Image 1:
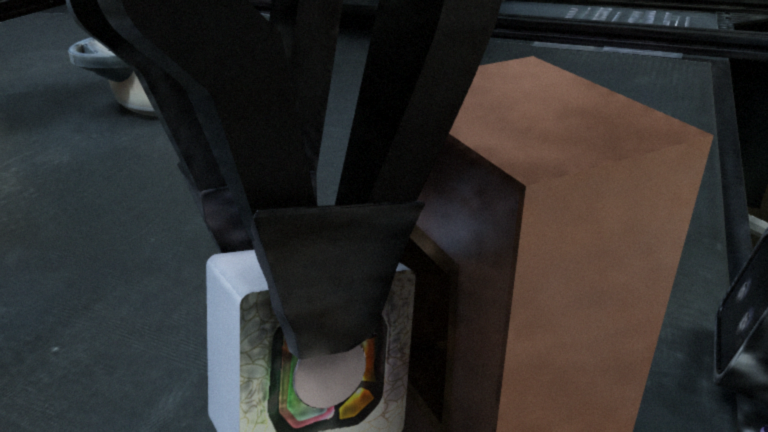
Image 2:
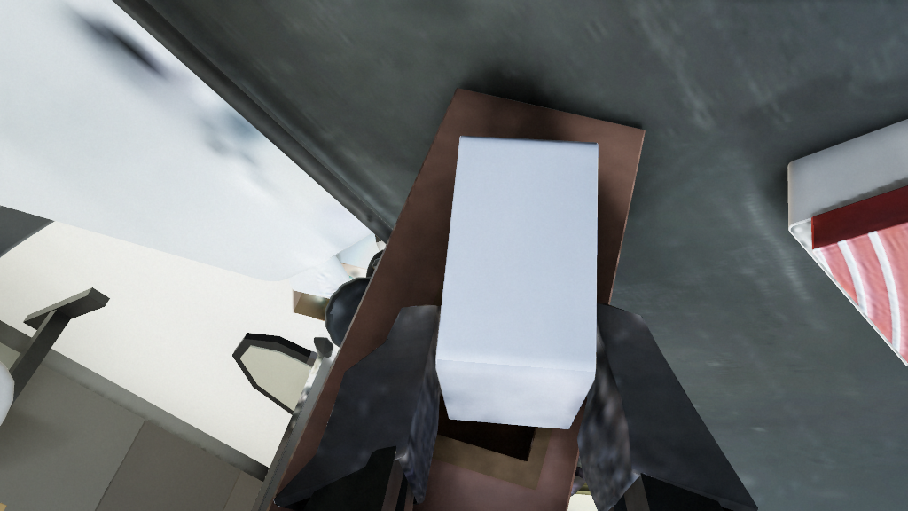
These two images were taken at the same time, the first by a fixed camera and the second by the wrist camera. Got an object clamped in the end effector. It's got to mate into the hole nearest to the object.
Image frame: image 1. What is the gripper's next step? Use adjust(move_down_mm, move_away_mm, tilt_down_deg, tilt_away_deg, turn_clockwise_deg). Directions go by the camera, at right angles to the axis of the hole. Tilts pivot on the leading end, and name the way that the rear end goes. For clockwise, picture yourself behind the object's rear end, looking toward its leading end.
adjust(0.4, -3.8, 7, 8, 11)
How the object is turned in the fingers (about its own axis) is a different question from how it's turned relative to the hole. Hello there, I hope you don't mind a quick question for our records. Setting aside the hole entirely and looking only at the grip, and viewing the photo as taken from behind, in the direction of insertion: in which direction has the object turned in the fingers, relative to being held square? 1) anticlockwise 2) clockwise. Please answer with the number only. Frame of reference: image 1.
2
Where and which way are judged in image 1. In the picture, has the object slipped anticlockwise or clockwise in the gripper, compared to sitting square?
clockwise
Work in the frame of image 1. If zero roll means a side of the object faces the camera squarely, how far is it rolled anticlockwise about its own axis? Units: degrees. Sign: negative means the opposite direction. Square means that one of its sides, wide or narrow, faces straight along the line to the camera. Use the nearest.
-30
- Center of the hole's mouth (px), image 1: [417, 323]
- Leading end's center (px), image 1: [384, 332]
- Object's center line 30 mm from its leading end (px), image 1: [256, 358]
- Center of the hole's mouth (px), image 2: [494, 348]
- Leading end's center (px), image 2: [514, 326]
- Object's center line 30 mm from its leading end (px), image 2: [520, 262]
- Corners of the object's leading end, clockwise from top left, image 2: [467, 235], [572, 241], [568, 430], [449, 420]
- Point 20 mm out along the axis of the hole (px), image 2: [501, 297]
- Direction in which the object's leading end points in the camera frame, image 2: [0.05, 0.43, 0.90]
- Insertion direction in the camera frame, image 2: [-0.02, 0.57, 0.82]
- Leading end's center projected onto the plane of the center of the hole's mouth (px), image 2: [511, 342]
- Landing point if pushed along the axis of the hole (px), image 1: [410, 323]
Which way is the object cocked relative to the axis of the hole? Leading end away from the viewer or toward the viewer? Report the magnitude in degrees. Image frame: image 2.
Away, 10°
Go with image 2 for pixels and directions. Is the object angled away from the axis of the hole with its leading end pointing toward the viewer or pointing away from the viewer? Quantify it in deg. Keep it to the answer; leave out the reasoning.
Away, 10°
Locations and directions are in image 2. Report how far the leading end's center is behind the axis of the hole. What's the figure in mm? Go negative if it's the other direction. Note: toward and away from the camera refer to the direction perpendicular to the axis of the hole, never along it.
2.0
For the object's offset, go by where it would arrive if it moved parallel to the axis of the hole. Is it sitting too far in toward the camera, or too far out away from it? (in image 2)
Too far out away from it
